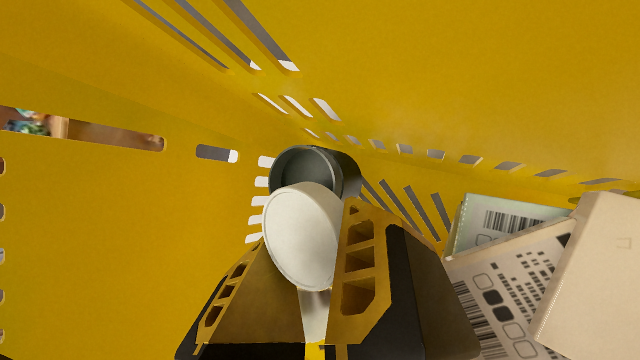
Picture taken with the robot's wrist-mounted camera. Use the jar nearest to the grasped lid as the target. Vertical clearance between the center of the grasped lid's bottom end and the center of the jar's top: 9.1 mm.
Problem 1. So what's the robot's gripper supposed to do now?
Tilt the grasped lid's rear end 4.6° up in the image and 14.7° toward the camera, pivoting on its leading end. Shift the grasped lid 27.9 mm up in the image and 7.1 mm away from the camera. Then slide it straight on.
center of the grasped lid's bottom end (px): [313, 229]
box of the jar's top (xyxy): [268, 144, 335, 222]
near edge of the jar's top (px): [334, 172]
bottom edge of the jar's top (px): [309, 222]
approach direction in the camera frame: [0.44, -0.03, 0.90]
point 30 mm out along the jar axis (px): [267, 186]
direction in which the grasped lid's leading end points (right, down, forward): [0.62, -0.18, 0.77]
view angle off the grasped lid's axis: 46.5°
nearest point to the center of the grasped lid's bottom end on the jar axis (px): [290, 184]
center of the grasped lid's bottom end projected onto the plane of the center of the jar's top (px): [320, 225]
